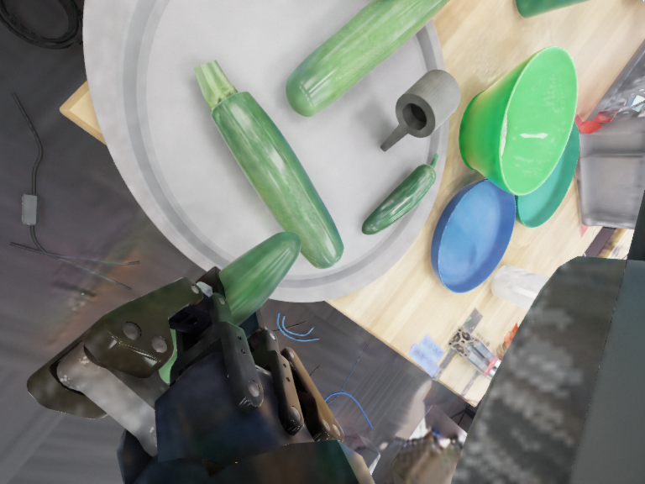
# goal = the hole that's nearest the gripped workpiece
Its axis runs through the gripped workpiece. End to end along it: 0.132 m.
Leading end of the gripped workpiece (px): (297, 234)
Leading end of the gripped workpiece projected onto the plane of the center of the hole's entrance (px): (423, 113)
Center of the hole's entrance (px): (414, 117)
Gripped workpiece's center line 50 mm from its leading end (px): (246, 284)
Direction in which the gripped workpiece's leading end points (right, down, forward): [0.72, -0.69, 0.06]
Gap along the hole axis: 139.4 mm
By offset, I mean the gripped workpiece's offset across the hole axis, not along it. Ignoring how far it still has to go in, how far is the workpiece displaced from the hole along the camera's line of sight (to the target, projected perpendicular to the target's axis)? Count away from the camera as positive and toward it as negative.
-10.0 mm
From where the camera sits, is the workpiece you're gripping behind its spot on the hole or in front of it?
In front
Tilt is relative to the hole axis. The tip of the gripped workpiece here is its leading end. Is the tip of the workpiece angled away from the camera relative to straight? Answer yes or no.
no
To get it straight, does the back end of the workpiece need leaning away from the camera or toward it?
Toward the camera
